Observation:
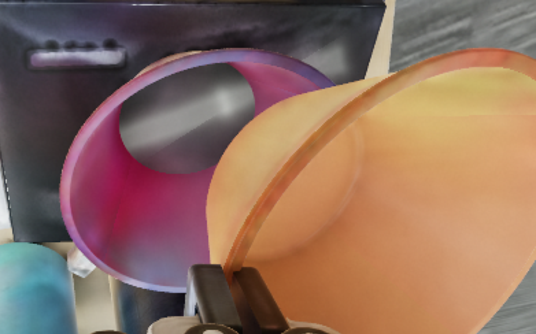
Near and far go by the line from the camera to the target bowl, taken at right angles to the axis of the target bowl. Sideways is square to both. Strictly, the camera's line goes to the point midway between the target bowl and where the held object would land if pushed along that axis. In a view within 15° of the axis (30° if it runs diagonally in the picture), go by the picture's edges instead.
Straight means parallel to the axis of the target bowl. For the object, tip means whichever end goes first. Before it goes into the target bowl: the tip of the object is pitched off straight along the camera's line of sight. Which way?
Away from the lens
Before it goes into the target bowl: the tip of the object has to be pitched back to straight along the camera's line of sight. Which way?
Toward the lens
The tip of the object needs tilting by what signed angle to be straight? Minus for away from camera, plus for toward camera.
+2°
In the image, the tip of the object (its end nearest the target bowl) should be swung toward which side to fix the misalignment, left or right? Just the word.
right
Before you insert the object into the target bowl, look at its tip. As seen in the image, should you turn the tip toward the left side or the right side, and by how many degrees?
The right side, 20 degrees
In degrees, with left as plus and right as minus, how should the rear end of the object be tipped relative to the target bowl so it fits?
+20°
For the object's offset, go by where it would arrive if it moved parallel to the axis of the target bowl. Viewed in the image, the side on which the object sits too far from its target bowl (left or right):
Right
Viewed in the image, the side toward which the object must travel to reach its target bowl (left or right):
Left
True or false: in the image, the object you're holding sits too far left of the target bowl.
False
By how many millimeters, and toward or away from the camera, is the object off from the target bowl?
14 mm toward the camera.
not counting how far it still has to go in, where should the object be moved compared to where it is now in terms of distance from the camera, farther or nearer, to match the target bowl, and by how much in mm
farther, 14 mm
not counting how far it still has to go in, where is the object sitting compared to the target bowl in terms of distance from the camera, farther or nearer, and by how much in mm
nearer, 14 mm
